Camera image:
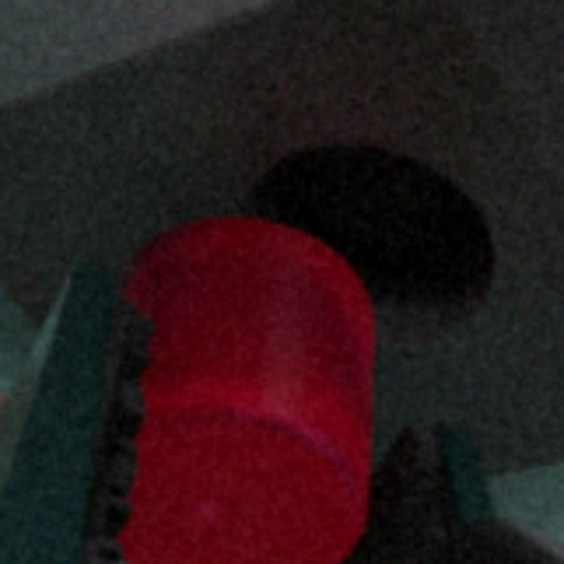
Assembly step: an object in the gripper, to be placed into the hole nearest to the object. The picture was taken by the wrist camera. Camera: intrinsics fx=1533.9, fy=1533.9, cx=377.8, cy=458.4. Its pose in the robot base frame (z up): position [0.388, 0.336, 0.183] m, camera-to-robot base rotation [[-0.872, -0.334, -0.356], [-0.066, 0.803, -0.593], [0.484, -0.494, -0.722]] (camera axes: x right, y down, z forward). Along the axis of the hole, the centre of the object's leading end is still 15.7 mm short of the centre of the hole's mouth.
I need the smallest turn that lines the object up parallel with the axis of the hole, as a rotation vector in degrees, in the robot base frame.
[-6, 1, -7]
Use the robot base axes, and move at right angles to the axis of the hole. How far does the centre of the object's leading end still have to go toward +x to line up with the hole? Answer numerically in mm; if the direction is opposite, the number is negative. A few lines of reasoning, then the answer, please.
Move to the right ≈ 10.2 mm, along [-0.96, 0.16, 0.23]
Move away from the viewer ≈ -1.4 mm, along [-0.22, 0.04, -0.97]
x: 10.2 × -0.96 + -1.4 × -0.22 = -9.5 mm
Answer: -9.5
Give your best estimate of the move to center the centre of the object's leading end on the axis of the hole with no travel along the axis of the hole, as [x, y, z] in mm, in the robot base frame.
[-9.5, 1.6, 3.7]
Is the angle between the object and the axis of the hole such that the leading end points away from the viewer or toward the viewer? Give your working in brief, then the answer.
If it were straight, the object would be seen about 47° from end-on
It's seen about 42° from end-on
Its tail end leans 47 - 42 = 5° toward the viewer, so its leading end points away from the viewer
Answer: away
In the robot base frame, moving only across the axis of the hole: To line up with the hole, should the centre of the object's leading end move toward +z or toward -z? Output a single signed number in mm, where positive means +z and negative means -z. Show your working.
Move to the right ≈ 10.2 mm, along [-0.96, 0.16, 0.23]
Move away from the viewer ≈ -1.4 mm, along [-0.22, 0.04, -0.97]
z: 10.2 × 0.23 + -1.4 × -0.97 = 3.7 mm
Answer: +3.7
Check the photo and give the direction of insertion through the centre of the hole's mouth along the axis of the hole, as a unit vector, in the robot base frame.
[-0.17, -0.99, 0.00]
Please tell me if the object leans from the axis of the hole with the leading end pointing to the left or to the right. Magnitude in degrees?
8° left
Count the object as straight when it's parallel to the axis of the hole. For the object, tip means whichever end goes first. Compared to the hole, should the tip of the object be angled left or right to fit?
Right.
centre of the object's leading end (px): (245, 317)
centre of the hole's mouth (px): (365, 249)
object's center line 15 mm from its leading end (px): (229, 412)
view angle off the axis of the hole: 43°
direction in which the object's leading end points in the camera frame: [0.05, -0.73, 0.68]
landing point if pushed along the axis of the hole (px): (280, 227)
